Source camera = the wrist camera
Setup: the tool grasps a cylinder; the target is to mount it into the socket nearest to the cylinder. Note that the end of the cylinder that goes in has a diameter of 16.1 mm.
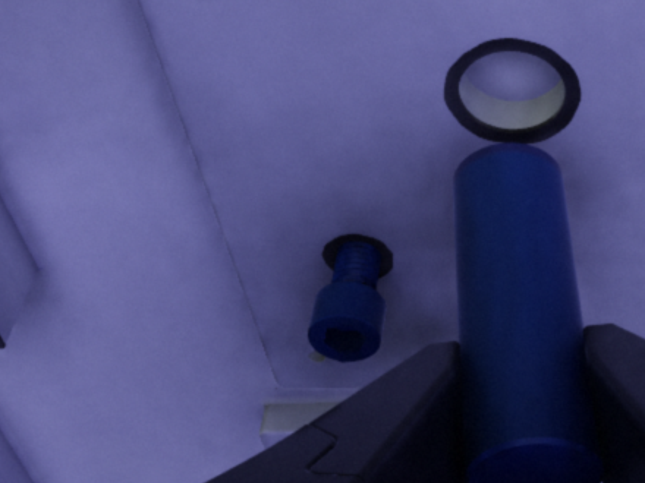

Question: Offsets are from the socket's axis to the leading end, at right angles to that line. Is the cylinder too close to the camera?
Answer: Yes.

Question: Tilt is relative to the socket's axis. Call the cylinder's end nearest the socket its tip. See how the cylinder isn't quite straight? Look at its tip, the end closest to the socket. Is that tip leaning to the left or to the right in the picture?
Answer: Left
